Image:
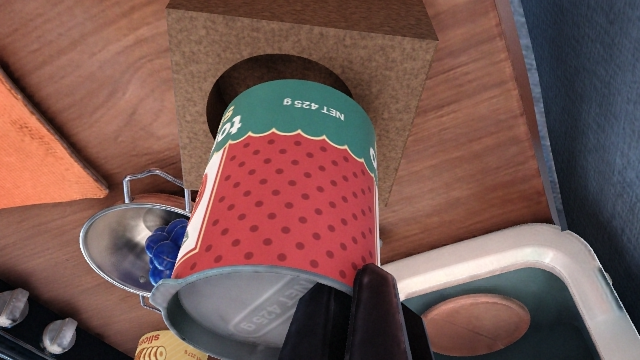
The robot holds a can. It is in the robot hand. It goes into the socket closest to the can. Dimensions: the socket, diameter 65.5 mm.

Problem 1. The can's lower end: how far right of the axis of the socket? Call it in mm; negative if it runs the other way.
7.3
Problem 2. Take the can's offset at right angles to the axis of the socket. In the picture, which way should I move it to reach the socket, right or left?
left
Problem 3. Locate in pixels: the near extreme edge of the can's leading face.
[304, 77]
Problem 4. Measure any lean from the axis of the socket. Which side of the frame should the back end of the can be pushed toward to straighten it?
Right
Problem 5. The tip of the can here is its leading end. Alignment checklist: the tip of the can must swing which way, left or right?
left
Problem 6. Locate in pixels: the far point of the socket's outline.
[278, 177]
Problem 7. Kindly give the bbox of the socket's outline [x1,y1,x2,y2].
[206, 53, 357, 177]
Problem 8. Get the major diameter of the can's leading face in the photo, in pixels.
156
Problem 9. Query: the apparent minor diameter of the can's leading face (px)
114
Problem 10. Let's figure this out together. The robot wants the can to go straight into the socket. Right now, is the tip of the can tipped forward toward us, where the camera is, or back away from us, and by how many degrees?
Forward toward us, 5 degrees.
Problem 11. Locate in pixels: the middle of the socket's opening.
[282, 122]
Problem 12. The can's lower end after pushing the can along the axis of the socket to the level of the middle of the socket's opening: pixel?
[299, 124]
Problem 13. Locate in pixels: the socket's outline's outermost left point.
[206, 114]
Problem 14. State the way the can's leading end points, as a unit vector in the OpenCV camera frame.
[0.06, -0.73, 0.68]
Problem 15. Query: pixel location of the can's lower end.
[298, 142]
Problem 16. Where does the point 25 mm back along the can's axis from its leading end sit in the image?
[291, 187]
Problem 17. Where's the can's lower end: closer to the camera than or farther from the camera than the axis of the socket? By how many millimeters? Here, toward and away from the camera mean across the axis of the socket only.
0.5 mm farther
